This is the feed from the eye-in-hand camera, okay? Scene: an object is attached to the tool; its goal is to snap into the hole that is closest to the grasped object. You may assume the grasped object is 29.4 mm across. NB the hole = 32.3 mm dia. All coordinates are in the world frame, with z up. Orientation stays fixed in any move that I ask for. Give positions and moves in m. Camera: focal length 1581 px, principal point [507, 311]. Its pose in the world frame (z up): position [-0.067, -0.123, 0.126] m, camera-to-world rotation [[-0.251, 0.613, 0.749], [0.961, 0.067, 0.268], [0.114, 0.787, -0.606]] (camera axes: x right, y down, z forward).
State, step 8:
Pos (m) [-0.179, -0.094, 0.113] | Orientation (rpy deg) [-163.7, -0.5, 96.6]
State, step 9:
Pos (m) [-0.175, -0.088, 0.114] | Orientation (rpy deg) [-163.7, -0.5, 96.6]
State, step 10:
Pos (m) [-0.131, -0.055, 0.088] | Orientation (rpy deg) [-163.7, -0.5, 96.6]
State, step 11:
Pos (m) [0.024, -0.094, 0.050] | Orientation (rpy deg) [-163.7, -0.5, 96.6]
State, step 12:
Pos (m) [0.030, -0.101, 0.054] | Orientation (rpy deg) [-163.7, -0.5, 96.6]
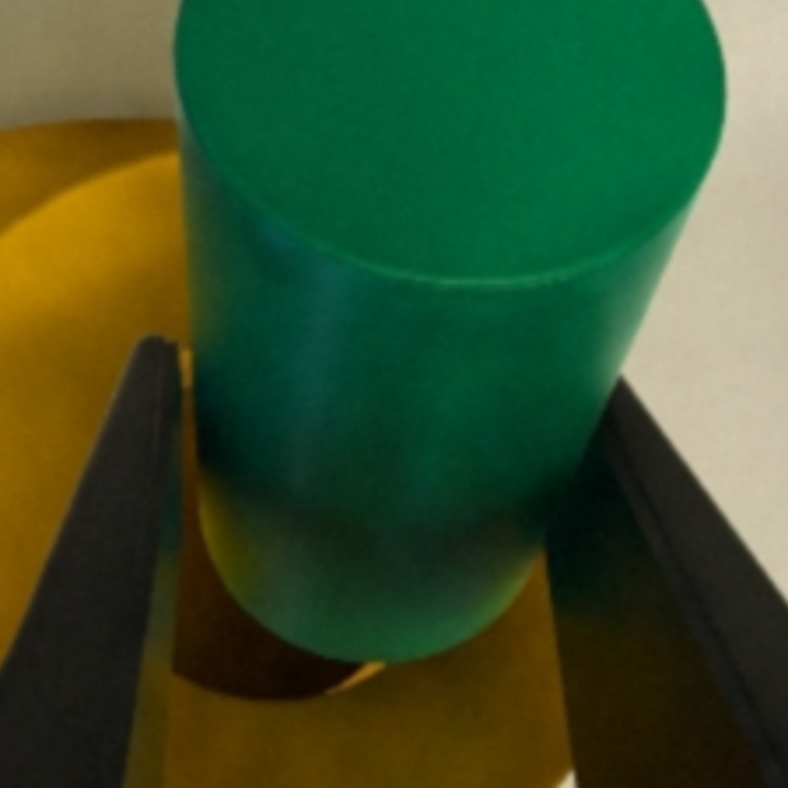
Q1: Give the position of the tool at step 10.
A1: [-0.131, -0.055, 0.088]
